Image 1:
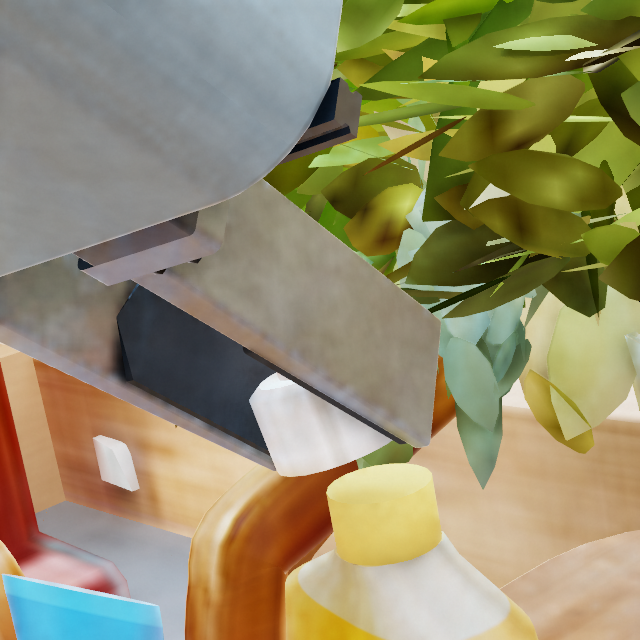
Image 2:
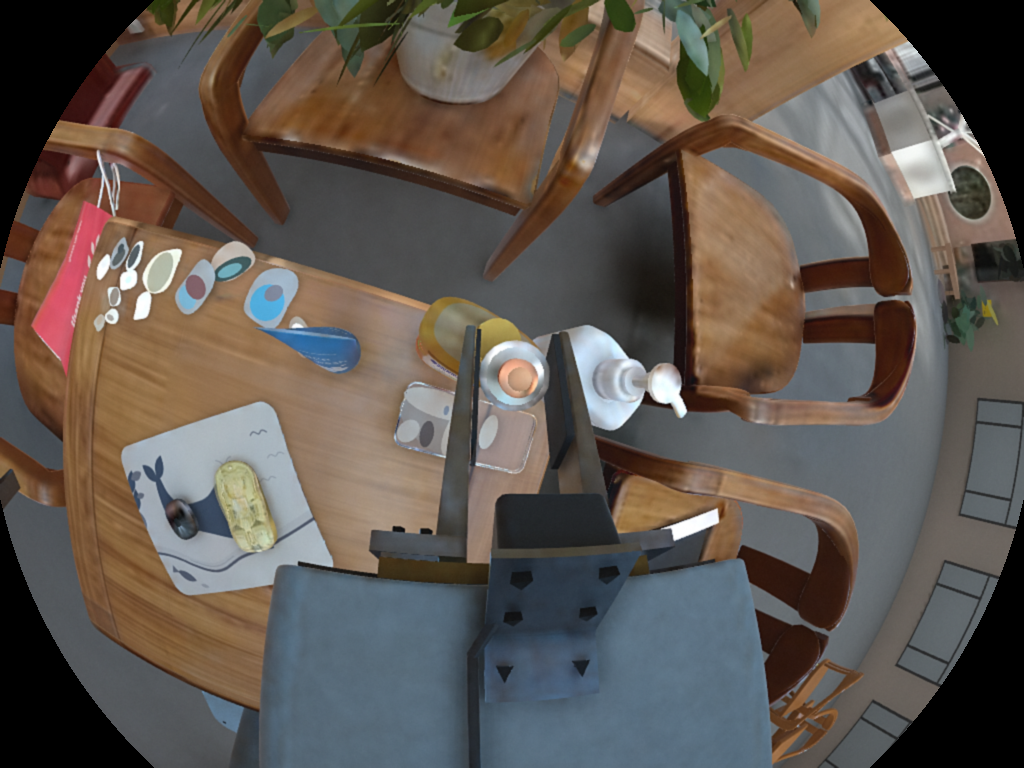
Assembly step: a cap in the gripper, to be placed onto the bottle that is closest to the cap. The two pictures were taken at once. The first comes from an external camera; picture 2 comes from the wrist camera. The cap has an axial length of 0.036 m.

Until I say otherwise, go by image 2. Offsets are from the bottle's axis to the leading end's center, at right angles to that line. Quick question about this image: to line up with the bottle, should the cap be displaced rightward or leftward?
It should be displaced leftward.

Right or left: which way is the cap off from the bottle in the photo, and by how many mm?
Right, 2.6 mm

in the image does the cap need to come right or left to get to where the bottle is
left

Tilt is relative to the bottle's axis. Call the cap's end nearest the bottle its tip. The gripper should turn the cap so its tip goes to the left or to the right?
So the tip goes to the left.

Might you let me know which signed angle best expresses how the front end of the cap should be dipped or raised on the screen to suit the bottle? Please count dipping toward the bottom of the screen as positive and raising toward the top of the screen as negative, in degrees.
+2°

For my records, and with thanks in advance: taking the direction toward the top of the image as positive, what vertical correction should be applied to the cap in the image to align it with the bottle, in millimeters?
+16.3 mm
